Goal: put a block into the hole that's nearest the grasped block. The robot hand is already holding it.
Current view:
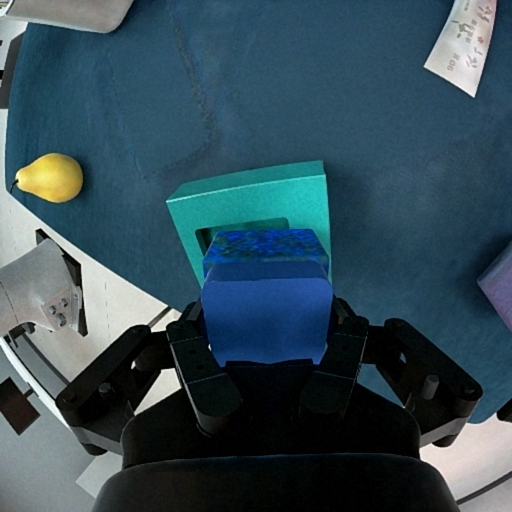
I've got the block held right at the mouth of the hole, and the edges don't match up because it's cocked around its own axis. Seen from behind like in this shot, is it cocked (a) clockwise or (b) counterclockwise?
a
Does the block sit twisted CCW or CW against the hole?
It sits twisted 9° CW.
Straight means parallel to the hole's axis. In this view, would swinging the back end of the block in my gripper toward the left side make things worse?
No
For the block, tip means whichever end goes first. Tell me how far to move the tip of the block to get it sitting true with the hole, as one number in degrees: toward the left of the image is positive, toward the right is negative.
-3°
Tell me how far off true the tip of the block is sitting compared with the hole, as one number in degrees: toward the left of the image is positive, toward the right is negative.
3°
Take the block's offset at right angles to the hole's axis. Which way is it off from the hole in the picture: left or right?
Right
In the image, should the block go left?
Yes
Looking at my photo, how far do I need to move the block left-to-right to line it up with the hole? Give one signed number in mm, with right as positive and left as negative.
-13.2 mm
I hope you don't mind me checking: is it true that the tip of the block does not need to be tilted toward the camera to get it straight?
No
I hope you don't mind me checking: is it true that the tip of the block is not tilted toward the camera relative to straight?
Yes
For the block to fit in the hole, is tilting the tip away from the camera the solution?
No
